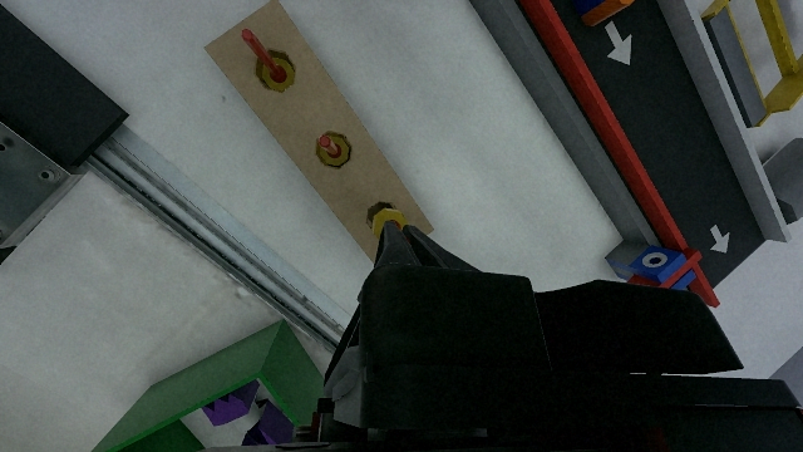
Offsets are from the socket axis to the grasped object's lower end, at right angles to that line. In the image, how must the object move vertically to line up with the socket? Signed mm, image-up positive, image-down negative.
-1.8 mm
